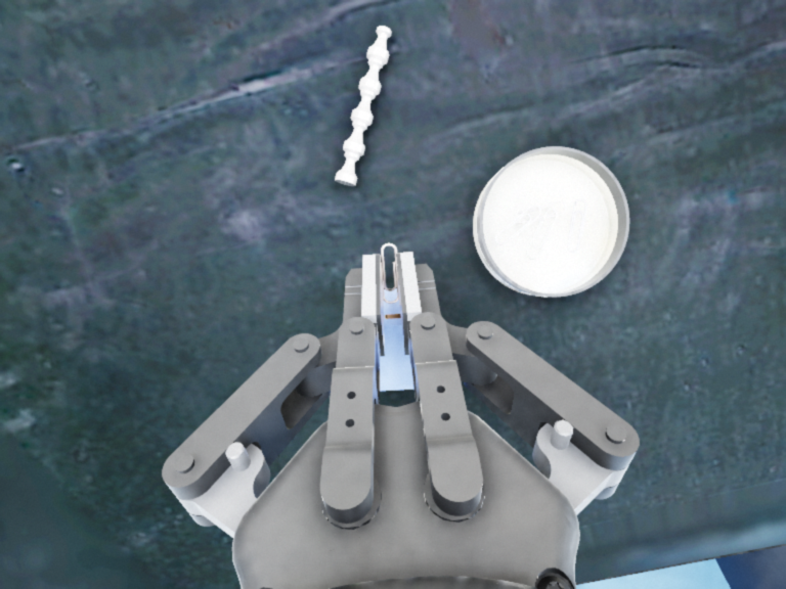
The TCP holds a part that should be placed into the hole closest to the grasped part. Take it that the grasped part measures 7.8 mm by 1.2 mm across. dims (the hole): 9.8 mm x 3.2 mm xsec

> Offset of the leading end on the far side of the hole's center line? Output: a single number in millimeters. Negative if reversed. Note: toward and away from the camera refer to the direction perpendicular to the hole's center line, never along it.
1.8
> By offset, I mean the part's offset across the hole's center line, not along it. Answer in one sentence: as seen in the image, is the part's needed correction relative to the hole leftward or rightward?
Its needed correction is rightward.
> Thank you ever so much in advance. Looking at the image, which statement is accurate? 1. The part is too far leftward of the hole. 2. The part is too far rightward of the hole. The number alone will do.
1
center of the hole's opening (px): (396, 316)
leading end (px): (391, 303)
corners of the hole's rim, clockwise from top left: (385, 314), (407, 313), (408, 317), (385, 318)
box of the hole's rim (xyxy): [385, 313, 408, 318]
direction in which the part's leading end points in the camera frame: [0.06, 0.87, 0.50]
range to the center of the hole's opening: 21.1 cm
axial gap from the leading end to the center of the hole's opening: 5.3 mm
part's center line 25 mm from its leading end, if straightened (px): (388, 251)
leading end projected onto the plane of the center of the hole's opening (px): (392, 314)
